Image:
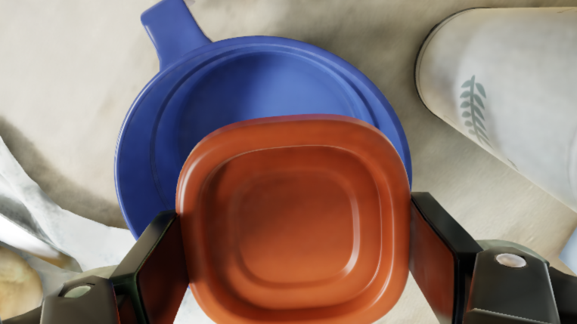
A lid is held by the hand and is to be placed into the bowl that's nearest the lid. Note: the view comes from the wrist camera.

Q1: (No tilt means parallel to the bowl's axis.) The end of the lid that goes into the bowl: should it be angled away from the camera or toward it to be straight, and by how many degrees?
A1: Toward the camera, 7°
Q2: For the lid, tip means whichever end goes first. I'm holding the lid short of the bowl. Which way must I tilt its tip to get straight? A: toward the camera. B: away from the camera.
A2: A
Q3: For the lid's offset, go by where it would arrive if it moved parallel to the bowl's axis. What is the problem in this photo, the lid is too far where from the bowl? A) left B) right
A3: B
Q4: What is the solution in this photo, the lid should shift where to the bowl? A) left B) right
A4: A
